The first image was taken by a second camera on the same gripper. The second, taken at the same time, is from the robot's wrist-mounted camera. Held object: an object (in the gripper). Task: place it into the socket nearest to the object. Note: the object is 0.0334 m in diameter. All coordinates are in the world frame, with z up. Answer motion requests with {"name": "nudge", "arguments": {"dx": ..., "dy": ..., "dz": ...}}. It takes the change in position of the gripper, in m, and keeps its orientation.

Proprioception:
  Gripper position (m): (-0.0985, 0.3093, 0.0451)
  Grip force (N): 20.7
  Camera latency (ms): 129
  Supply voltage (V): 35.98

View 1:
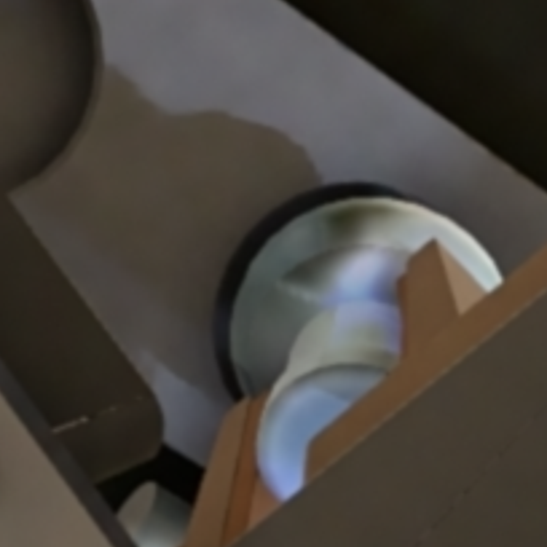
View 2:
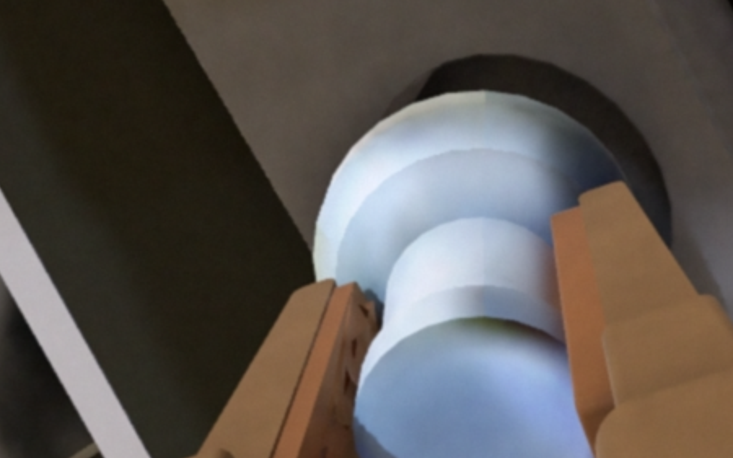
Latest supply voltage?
35.98 V
